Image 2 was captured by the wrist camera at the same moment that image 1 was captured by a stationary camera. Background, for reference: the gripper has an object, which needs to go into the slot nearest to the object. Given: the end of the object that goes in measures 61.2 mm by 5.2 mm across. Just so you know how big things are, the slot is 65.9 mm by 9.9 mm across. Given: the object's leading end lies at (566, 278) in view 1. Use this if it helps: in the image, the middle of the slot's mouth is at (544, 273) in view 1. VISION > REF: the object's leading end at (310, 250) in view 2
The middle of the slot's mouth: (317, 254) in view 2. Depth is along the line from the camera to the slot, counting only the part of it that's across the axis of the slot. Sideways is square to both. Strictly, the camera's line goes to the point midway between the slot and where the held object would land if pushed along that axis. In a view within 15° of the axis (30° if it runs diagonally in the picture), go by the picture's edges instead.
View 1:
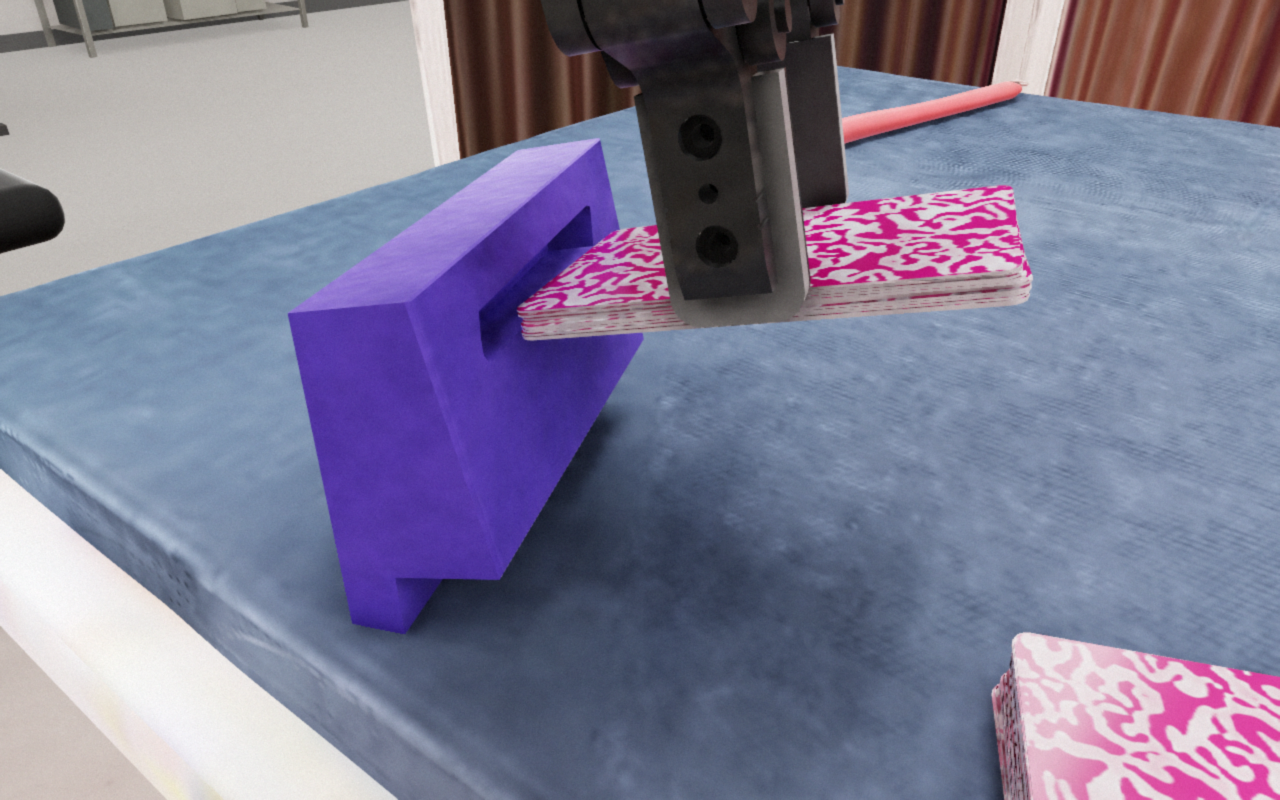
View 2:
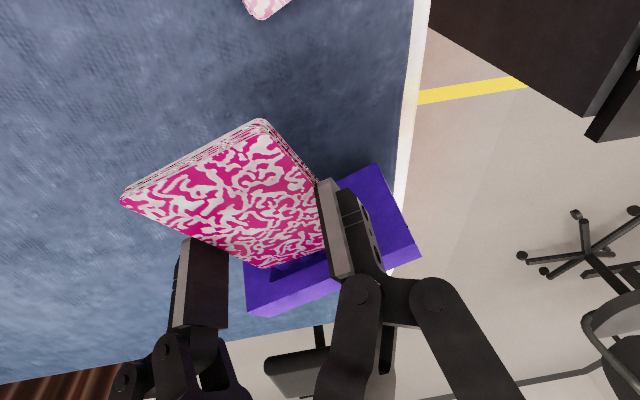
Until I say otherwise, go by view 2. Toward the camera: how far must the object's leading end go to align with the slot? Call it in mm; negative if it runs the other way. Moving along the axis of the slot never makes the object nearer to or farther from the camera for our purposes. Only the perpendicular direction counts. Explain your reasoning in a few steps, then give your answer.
View 2: leading end at (310, 250), slot at (317, 254)
View 1: leading end at (566, 278), slot at (544, 273)
Let g be the gap along the axis, d the offset away from view 2's camera, and s the offset downward in view 2
s ≈ 0.0 mm
In view 2 it looks 4.5 mm out along the axis: 0.52 g + 0.85 d = 4.5
In view 1 it looks 4.5 mm out along the axis: 0.91 g + 0.35 d + 0.22 s = 4.5
Solving: g = 3.8 mm, d = 3.0 mm
So: +3.0
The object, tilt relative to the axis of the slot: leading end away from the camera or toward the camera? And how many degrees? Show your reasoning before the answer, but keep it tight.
If it were straight, the object would be seen about 33° from end-on
It's seen about 32° from end-on
Its back end leans 33 - 32 = 1° toward the camera, so its leading end points away from the camera
So: Away, 1°
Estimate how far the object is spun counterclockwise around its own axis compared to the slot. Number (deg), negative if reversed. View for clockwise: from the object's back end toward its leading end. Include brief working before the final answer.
Across its leading end, its midline runs from (268, 265) to (357, 233)
Matched to the slot, that would run from (268, 268) to (356, 229)
So it's rolled about 4° clockwise
So: -4
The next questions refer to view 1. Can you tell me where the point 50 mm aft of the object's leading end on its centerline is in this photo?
(804, 254)
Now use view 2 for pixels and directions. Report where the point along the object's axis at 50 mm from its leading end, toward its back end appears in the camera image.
(256, 213)
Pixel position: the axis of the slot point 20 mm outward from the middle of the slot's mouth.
(300, 242)
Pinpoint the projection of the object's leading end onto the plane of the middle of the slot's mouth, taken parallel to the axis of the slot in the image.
(313, 252)
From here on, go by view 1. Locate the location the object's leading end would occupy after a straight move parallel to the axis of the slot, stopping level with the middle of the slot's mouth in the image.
(550, 280)
